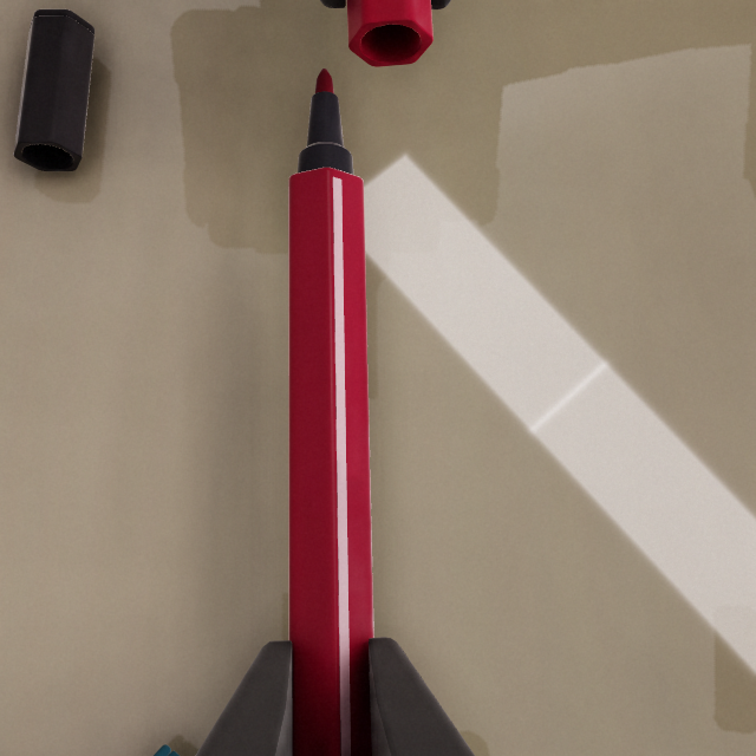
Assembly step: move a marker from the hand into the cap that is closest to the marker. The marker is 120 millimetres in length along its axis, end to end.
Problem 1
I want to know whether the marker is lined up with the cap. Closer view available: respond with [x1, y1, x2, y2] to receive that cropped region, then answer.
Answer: [110, 0, 460, 350]
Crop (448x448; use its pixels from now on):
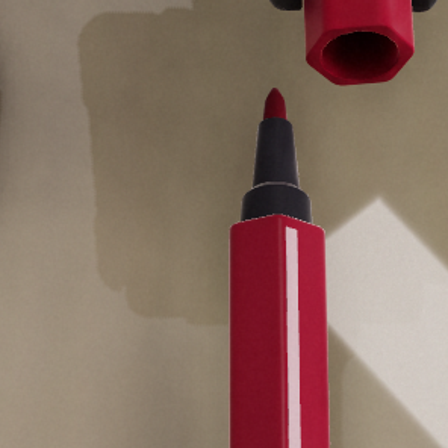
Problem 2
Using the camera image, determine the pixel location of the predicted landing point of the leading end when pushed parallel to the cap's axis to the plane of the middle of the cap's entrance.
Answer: (274, 76)
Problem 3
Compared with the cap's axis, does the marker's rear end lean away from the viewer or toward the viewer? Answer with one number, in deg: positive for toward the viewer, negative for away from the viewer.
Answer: -0.8
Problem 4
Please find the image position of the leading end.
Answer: (274, 88)
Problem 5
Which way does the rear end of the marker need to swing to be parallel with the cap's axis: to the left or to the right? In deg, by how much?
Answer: Right, 0.8 degrees
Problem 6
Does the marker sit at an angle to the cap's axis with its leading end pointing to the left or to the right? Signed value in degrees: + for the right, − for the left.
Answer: 0.8
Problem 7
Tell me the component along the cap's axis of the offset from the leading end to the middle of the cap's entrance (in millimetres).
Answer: 1.4 mm
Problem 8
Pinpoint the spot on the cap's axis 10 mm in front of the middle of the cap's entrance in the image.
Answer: (364, 141)
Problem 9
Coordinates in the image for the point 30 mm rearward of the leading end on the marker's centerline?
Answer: (277, 349)
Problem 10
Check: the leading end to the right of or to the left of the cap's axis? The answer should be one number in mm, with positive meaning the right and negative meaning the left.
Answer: -9.3
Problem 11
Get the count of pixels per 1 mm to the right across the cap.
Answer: 9.4
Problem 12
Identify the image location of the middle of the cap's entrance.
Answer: (360, 57)
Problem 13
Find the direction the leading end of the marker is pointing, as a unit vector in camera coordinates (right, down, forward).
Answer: [-0.02, -0.97, 0.23]
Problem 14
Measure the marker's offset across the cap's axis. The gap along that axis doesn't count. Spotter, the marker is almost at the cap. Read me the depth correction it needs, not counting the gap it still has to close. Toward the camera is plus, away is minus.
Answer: +2.9 mm
